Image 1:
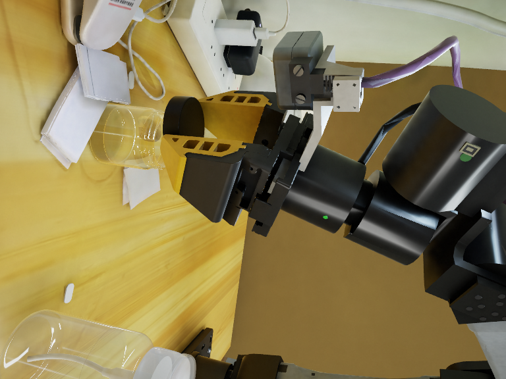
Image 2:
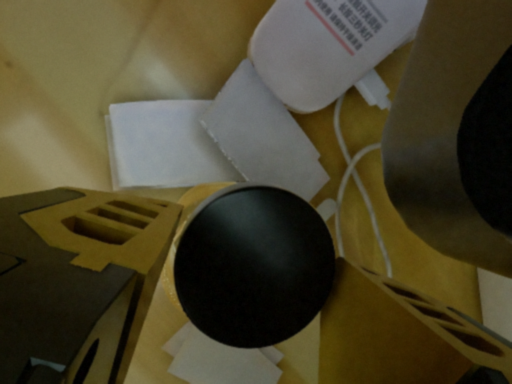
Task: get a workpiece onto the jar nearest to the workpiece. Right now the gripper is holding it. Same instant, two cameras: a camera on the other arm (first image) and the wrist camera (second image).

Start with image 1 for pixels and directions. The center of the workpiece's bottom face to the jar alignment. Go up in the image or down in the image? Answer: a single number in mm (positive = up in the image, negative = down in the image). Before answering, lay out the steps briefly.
Leading end at (176, 128), jar at (166, 141)
Gap along the axis ≈ 7.6 mm
Pushed straight on, it lands at (167, 126)
Its miss has a component of 14.6 px up in the image
Scale that way ≈ 1.27 px/mm
Offset = 14.6 / 1.27 = 11.5 mm
Answer: -11.5
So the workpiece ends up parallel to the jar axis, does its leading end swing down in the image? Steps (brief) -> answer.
Leading end at (176, 128)
10 mm back along its center line: (188, 128)
If it were straight, that would be at (188, 129)
The difference has a component of 0.6 px up in the image
At about 1.3 px/mm, that's 0.6 / 1.3 = 0.5 mm
Its tail end leans asin(0.5 / 10) = 3° that way, so its leading end points down in the image
Answer: No
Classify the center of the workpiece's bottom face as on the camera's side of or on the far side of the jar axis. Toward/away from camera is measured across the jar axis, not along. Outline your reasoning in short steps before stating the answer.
Image 1: leading end at (176, 128), jar at (166, 141)
Image 2: leading end at (251, 255), jar at (224, 269)
Let g be the gap along the axis, d the offset away from image 1's camera, and s the offset downward in image 1
s ≈ -11.5 mm
In image 1 it looks 6.4 mm out along the axis: 0.9 g + 0.43 d + 0.01 s = 6.4
In image 2 it looks -3.2 mm out along the axis: 0.4 g + 0.79 d + 0.47 s = -3.2
Solving: g = 7.8 mm, d = -1.2 mm
Answer: Camera's side
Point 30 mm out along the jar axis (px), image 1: (202, 146)
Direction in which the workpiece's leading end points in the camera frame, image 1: [-0.96, -0.11, 0.27]
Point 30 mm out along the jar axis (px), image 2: (230, 314)
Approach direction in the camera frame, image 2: [-0.14, -0.18, 0.97]
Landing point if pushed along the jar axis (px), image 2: (248, 248)
